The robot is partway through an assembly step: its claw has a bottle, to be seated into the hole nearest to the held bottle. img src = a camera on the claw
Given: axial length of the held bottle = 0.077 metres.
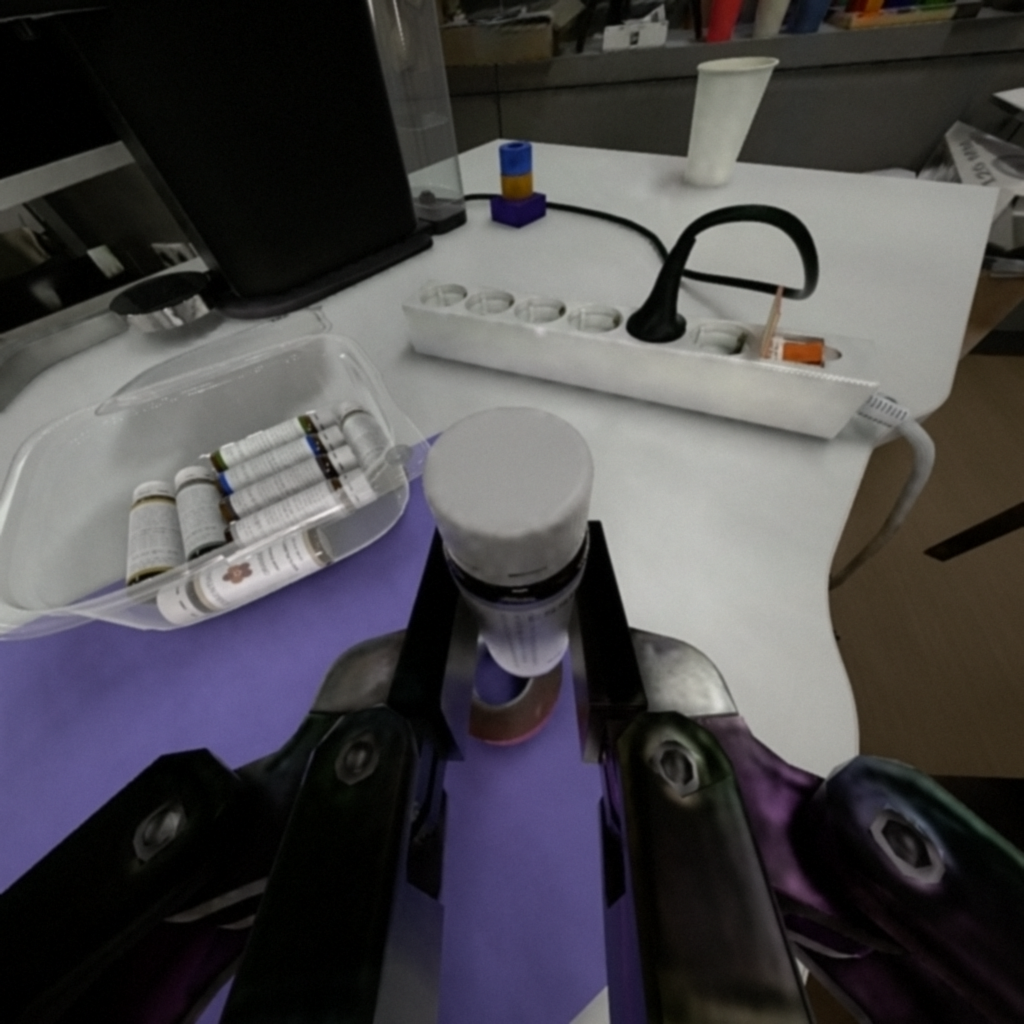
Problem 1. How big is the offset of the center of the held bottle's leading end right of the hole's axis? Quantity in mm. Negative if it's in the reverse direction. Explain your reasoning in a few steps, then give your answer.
Lower end at (527, 636), hole at (498, 666)
Gap along the axis ≈ 44.1 mm
Pushed straight in, it lands at (531, 668)
Its miss has a component of 32.8 px right
Scale that way ≈ 2.51 px/mm
Offset = 32.8 / 2.51 = 13.1 mm
So: +13.1

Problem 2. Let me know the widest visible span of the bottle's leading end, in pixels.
80 px

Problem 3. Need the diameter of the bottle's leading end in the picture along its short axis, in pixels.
78 px

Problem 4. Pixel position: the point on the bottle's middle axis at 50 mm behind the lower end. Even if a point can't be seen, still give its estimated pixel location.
(518, 560)

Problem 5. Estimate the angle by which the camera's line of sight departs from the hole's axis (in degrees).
13 degrees

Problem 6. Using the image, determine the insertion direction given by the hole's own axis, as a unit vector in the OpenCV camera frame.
[0.07, 0.56, 0.82]

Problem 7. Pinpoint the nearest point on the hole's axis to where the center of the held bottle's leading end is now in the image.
(483, 635)

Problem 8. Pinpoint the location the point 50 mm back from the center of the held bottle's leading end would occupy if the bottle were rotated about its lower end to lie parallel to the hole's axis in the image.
(518, 559)
